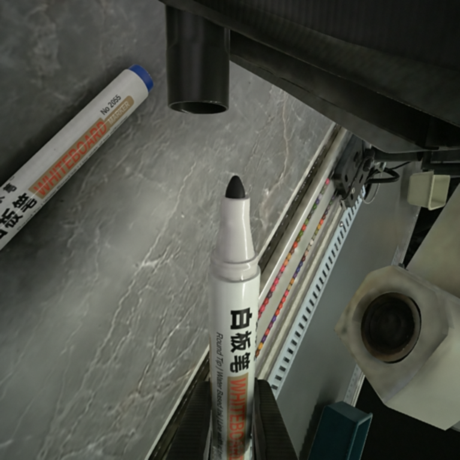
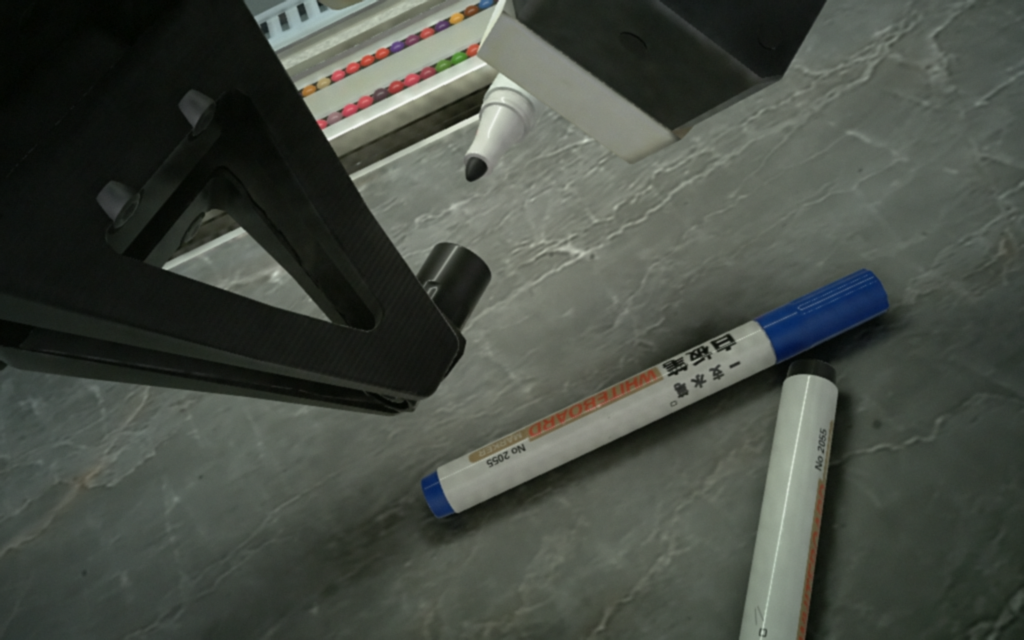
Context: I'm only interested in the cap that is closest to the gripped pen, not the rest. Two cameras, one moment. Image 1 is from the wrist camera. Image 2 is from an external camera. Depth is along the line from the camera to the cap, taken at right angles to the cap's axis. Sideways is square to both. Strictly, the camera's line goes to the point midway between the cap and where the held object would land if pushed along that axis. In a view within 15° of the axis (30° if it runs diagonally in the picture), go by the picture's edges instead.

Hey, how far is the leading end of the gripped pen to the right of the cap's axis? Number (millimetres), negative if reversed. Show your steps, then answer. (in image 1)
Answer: Leading end at (235, 175), cap at (198, 108)
Gap along the axis ≈ 14.8 mm
Pushed straight in, it lands at (237, 103)
Its miss has a component of 38.4 px to the right
Scale that way ≈ 4.53 px/mm
Offset = 38.4 / 4.53 = 8.5 mm
Answer: +8.5
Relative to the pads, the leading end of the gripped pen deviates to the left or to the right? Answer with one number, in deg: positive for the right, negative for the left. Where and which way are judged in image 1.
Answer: 0
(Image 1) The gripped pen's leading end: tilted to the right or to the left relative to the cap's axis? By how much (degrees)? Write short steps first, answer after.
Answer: Leading end at (235, 175)
50 mm back along its center line: (232, 346)
If it were straight, that would be at (231, 360)
The difference has a component of 2.1 px to the right
At about 3.49 px/mm, that's 2.1 / 3.49 = 0.6 mm
Its tail end leans asin(0.6 / 50) = 1° that way, so its leading end points to the left
Answer: Left, 1°
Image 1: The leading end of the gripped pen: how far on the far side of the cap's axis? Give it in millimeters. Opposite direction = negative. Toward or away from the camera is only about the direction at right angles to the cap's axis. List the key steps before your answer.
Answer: Image 1: leading end at (235, 175), cap at (198, 108)
Image 2: leading end at (468, 180), cap at (462, 264)
Let g be the gap along the axis, d the offset away from image 1's camera, and s the offset to the right in image 1
s ≈ 8.5 mm
In image 1 it looks 13.2 mm out along the axis: 0.98 g + 0.19 d - 0.01 s = 13.2
In image 2 it looks 16.1 mm out along the axis: 0.88 g - 0.48 d + 0.04 s = 16.1
Solving: g = 14.7 mm, d = -5.9 mm
Answer: -5.9
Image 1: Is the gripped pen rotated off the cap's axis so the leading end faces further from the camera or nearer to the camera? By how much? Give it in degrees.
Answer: Nearer, 6°
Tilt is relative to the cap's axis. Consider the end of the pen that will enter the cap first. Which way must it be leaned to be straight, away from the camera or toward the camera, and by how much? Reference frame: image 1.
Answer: Away from the camera, 6°
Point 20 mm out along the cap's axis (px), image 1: (199, 195)
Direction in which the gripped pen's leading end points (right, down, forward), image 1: [0.01, -0.94, -0.35]
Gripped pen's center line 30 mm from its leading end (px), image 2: (520, 95)
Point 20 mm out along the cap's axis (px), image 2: (502, 196)
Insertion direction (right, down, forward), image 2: [-0.42, 0.78, -0.45]
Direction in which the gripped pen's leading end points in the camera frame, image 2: [-0.37, 0.75, -0.54]
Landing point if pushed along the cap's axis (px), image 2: (436, 231)
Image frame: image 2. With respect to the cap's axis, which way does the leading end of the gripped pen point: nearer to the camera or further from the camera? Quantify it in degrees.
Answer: Nearer, 6°
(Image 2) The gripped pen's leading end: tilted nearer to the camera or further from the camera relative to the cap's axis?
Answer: Nearer
